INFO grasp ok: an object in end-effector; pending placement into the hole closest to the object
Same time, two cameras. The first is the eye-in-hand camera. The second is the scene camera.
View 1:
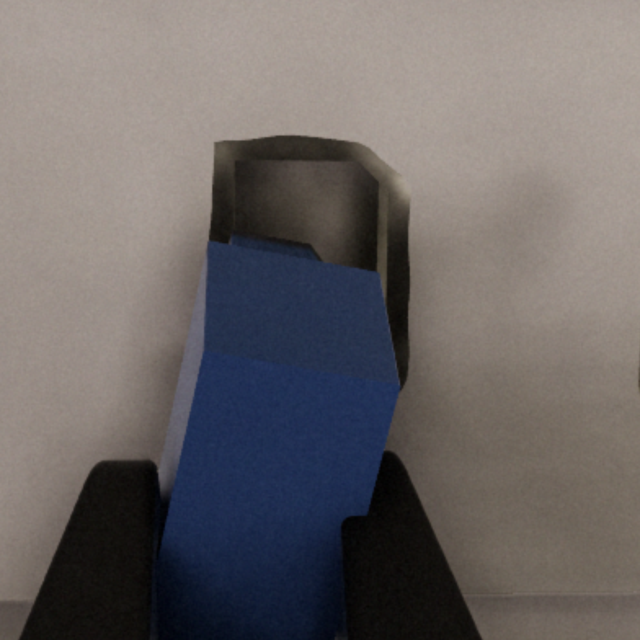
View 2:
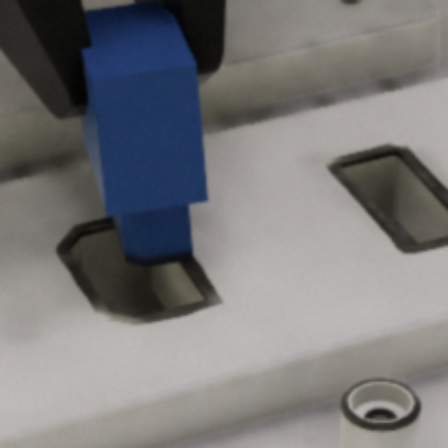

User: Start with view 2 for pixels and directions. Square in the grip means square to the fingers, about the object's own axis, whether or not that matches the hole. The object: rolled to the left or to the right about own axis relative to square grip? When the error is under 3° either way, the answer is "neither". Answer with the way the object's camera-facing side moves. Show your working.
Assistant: Across its leading end, its midline runs from (118, 238) to (182, 228)
Square in the fingers, that would run from (120, 241) to (180, 225)
So it's rolled about 12° to the left
Answer: Left
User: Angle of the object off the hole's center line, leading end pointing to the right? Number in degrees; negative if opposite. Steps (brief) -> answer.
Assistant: Leading end at (150, 233)
20 mm back along its center line: (135, 85)
If it were straight, that would be at (143, 92)
The difference has a component of 7.4 px to the left
At about 8.48 px/mm, that's 7.4 / 8.48 = 0.9 mm
Its tail end leans asin(0.9 / 20) = 3° that way, so its leading end points to the right
Answer: 3
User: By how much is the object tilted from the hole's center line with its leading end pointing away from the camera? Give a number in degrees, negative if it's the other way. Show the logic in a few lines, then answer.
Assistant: Leading end at (150, 233)
20 mm back along its center line: (135, 85)
If it were straight, that would be at (143, 92)
The difference has a component of 9.4 px further from the camera
At about 4.27 px/mm, that's 9.4 / 4.27 = 2.2 mm
Its tail end leans asin(2.2 / 20) = 6° that way, so its leading end points nearer to the camera
Answer: -6
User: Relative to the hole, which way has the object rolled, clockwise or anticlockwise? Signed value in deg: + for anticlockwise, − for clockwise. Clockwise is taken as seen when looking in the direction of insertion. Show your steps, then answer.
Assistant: Across its leading end, its midline runs from (118, 238) to (182, 228)
Matched to the hole, that would run from (120, 241) to (180, 226)
So it's rolled about 11° clockwise
Answer: -11
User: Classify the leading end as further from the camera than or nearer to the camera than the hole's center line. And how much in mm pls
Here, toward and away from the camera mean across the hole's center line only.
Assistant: 4.5 mm further
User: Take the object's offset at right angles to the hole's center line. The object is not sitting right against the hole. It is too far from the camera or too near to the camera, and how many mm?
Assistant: Too far from the camera, by 4.5 mm.
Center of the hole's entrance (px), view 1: (310, 288)
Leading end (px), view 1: (262, 340)
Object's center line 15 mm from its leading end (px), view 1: (264, 434)
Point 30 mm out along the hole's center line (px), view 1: (326, 432)
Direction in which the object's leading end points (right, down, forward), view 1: [-0.09, -0.35, 0.93]
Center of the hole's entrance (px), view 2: (133, 267)
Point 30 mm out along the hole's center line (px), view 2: (121, 51)
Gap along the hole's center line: 1.7 mm
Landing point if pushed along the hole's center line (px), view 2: (150, 245)
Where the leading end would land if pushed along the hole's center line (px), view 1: (261, 332)
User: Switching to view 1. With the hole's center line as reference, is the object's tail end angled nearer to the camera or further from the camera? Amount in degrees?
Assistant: 7° further
